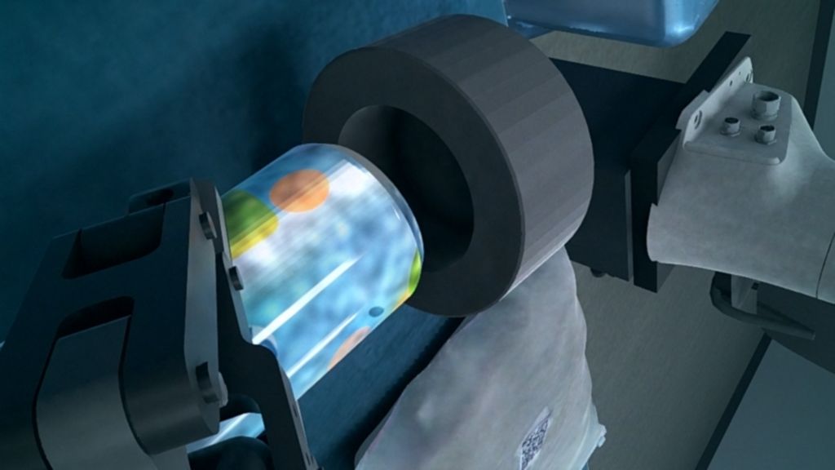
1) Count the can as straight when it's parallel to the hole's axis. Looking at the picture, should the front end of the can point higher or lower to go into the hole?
lower
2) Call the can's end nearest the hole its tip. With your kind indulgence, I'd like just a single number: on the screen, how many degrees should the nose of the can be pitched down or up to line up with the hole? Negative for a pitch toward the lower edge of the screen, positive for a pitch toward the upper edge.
-6°
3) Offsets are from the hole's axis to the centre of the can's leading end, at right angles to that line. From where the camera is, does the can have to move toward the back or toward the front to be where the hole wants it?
back
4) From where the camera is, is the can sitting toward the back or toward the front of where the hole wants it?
front
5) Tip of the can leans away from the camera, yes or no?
No
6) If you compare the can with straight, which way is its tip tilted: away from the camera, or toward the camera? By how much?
Toward the camera, 7 degrees
